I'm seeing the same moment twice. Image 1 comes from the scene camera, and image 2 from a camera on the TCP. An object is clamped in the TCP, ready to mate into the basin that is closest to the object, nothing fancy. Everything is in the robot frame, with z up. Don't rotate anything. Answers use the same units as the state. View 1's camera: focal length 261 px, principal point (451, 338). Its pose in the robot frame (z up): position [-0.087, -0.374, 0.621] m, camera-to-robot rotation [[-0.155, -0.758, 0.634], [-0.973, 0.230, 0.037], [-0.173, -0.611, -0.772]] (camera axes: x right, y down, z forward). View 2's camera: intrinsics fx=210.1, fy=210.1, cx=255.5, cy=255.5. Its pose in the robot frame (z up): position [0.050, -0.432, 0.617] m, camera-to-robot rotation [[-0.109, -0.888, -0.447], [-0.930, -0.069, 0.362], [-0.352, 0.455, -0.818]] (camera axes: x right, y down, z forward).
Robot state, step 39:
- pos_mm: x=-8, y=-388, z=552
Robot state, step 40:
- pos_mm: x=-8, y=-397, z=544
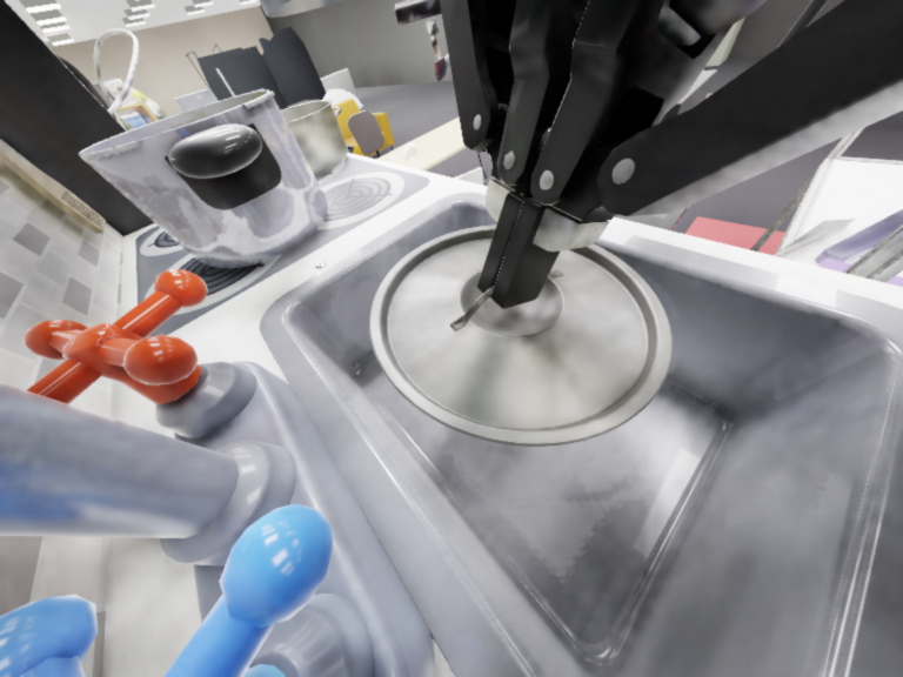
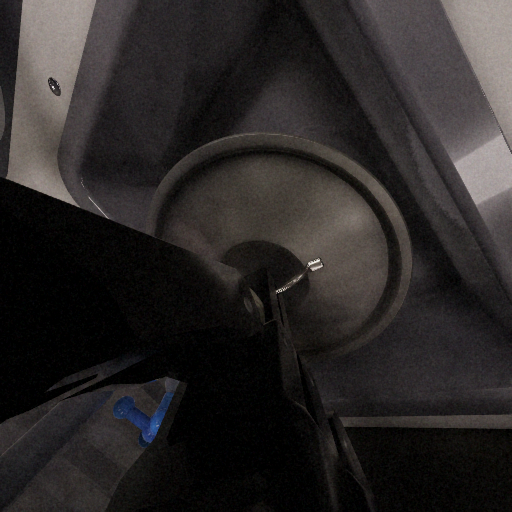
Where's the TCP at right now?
x=-8, y=-397, z=544

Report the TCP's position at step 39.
x=-8, y=-388, z=552

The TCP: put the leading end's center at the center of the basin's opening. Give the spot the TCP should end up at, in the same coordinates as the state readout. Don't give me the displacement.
x=-7, y=-395, z=537

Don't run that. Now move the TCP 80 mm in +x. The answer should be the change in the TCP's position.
x=80, y=0, z=0
